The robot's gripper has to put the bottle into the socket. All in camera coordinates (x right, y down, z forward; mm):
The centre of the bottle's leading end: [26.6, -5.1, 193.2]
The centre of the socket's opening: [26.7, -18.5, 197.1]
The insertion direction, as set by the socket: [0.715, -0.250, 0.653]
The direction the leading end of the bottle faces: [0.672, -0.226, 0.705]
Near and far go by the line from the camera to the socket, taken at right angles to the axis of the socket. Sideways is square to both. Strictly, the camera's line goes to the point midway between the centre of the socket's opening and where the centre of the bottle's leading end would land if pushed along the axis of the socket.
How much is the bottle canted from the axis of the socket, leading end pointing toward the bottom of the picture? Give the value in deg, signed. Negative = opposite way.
1
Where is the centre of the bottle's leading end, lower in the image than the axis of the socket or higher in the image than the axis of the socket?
lower
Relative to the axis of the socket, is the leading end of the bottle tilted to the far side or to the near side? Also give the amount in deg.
4° to the far side
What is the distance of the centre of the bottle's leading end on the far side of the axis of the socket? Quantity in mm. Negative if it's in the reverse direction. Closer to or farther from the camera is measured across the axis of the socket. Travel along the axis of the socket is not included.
-0.3
